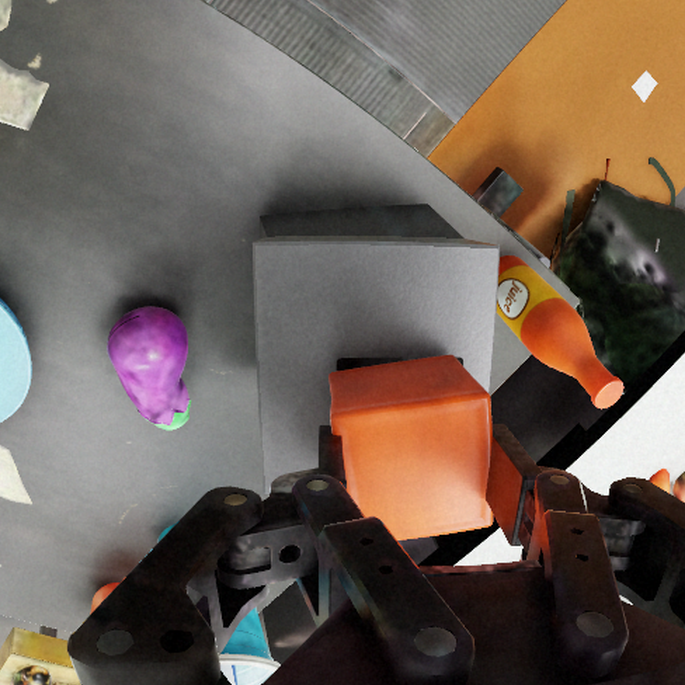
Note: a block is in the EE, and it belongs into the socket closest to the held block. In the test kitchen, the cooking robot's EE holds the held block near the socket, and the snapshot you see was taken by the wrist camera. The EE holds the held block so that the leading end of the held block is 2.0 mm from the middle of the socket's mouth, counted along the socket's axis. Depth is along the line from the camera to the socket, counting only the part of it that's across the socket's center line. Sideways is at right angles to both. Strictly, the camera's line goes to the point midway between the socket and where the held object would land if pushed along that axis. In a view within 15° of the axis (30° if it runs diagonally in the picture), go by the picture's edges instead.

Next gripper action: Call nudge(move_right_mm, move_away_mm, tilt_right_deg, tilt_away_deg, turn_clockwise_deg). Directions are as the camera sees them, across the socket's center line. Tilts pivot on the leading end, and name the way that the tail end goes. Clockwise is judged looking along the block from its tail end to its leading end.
nudge(0.7, -0.2, 0, -1, 8)

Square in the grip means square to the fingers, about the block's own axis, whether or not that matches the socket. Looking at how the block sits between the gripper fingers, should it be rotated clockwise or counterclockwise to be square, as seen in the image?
Clockwise

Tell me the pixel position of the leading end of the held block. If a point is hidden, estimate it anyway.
(397, 419)

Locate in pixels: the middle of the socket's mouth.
(398, 417)

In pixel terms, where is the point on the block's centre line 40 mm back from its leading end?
(414, 468)

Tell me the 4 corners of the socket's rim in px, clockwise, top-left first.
(335, 357), (464, 357), (454, 470), (335, 473)

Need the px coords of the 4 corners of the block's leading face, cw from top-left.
(326, 370), (454, 352), (461, 464), (343, 481)

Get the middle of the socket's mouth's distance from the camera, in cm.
20.8 cm

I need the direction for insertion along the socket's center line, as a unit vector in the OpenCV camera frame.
[-0.01, -0.33, 0.94]

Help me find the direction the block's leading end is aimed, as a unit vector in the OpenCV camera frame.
[-0.01, -0.35, 0.94]

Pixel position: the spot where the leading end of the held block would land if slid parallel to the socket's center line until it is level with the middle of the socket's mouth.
(396, 418)

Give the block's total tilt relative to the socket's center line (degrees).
1°

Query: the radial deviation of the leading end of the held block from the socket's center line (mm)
0.7 mm
